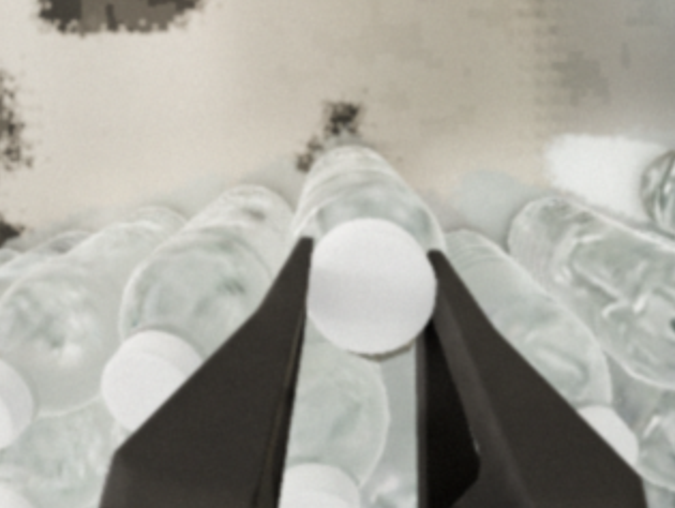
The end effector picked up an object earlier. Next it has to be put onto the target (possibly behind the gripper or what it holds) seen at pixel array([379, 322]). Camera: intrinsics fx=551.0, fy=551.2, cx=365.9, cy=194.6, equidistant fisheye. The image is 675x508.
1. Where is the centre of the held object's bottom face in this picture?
(367, 277)
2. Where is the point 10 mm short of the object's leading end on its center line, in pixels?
(370, 289)
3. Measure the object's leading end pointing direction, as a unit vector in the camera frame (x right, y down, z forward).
[-0.07, -0.13, 0.99]
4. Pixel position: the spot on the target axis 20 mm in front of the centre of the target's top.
(386, 357)
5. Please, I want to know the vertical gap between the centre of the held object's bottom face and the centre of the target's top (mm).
5
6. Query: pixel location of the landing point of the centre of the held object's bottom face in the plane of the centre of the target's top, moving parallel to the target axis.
(366, 271)
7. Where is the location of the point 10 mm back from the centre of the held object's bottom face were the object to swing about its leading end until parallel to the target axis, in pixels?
(370, 291)
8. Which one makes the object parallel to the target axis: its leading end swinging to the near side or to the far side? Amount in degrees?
1.9 degrees to the near side
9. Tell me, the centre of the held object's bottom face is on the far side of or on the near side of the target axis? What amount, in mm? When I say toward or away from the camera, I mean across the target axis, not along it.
14 mm to the near side
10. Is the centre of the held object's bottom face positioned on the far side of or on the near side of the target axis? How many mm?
14 mm to the near side
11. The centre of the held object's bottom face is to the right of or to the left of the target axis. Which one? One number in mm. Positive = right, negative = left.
-1
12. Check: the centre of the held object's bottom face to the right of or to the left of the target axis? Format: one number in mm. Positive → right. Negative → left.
-1
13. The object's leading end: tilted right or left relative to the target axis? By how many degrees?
1.0 degrees left
